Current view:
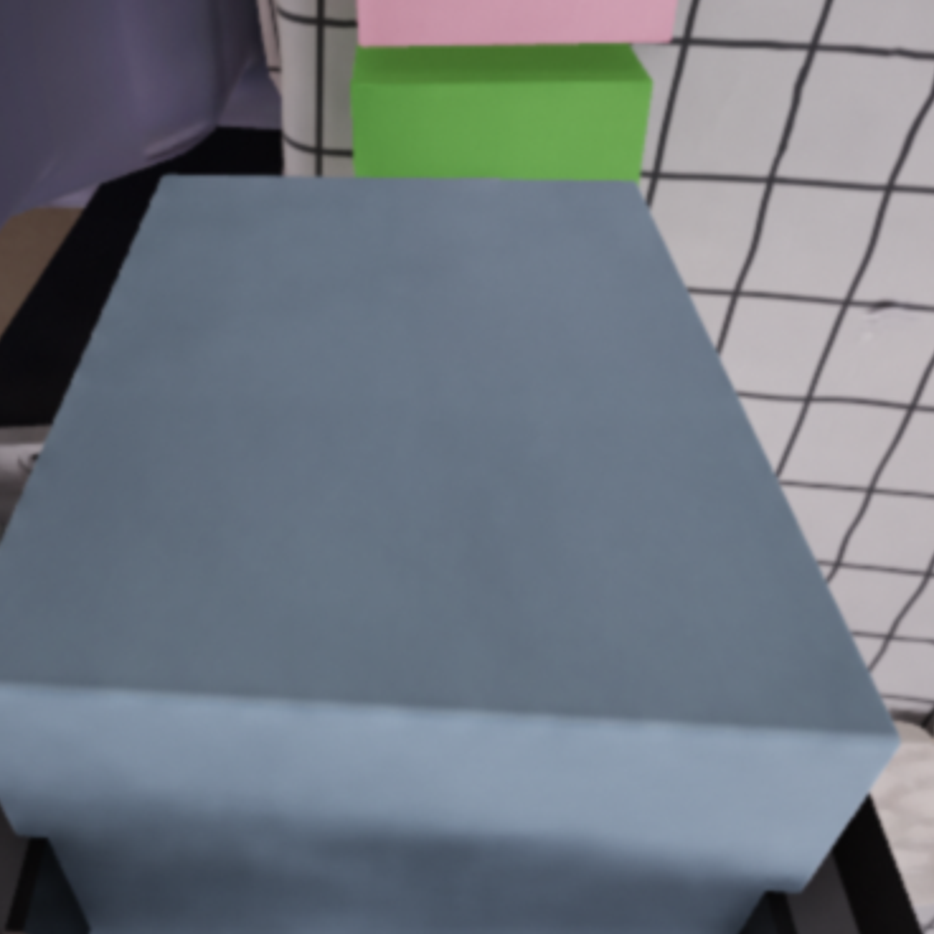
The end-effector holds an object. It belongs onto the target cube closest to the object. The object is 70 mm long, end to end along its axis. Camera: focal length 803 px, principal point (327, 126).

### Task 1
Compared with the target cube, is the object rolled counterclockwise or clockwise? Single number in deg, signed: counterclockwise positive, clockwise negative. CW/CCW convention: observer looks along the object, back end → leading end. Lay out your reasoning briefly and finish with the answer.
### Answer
Across its leading end, its midline runs from (188, 342) to (602, 354)
Matched to the target cube, that would run from (189, 346) to (603, 349)
So it's rolled about 2° clockwise
Answer: -2

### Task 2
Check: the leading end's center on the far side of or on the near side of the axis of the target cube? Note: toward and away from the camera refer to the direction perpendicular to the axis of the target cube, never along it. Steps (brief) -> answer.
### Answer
Leading end at (391, 348), target cube at (495, 159)
Gap along the axis ≈ 71.2 mm
Pushed straight on, it lands at (397, 145)
Its miss has a component of 21.4 px to the near side
Scale that way ≈ 3.54 px/mm
Offset = 21.4 / 3.54 = 6.0 mm
Answer: near side

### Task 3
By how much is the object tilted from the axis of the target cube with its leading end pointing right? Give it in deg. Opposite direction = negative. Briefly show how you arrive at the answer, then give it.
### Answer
Leading end at (391, 348)
50 mm back along its center line: (392, 670)
If it were straight, that would be at (382, 658)
The difference has a component of 8.2 px right
At about 8.75 px/mm, that's 8.2 / 8.75 = 0.9 mm
Its back end leans asin(0.9 / 50) = 1° that way, so its leading end points left
Answer: -1

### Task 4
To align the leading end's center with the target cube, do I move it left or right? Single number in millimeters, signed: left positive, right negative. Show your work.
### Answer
Leading end at (391, 348), target cube at (495, 159)
Gap along the axis ≈ 71.2 mm
Pushed straight on, it lands at (397, 145)
Its miss has a component of 96.8 px left
Scale that way ≈ 4.1 px/mm
Offset = 96.8 / 4.1 = 23.6 mm
Answer: -23.6

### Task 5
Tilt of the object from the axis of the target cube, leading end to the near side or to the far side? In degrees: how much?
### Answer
near side, 3°

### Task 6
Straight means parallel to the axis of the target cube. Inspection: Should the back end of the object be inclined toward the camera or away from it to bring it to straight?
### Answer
The back end should be inclined 3° toward the camera.

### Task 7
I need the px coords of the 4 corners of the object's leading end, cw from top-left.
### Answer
(161, 172), (636, 178), (575, 489), (209, 474)
